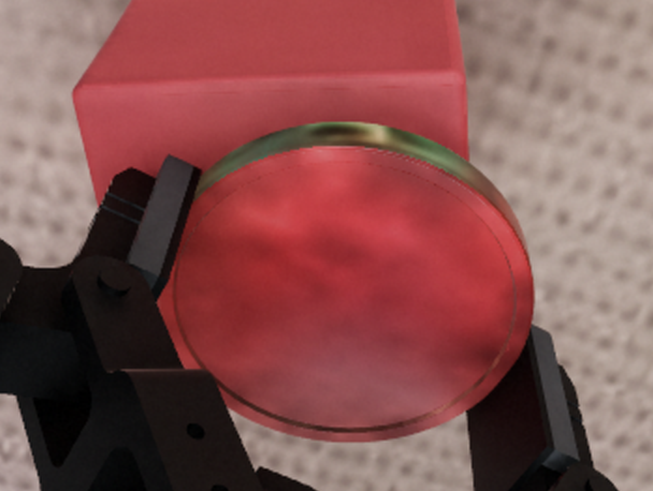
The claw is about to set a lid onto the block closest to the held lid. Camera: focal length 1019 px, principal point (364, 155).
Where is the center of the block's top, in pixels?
(287, 248)
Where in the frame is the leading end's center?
(346, 280)
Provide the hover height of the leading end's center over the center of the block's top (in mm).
2 mm
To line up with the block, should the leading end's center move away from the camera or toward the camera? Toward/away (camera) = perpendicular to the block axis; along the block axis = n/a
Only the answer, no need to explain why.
toward
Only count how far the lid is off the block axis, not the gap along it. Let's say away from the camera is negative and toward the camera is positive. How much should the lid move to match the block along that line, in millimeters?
+5 mm
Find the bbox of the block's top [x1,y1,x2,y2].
[66, 67, 473, 397]
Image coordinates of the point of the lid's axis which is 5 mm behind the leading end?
(345, 297)
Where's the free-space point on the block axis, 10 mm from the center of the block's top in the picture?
(282, 280)
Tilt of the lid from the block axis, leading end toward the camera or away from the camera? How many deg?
toward, 1 degree
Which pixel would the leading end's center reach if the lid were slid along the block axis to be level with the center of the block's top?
(346, 273)
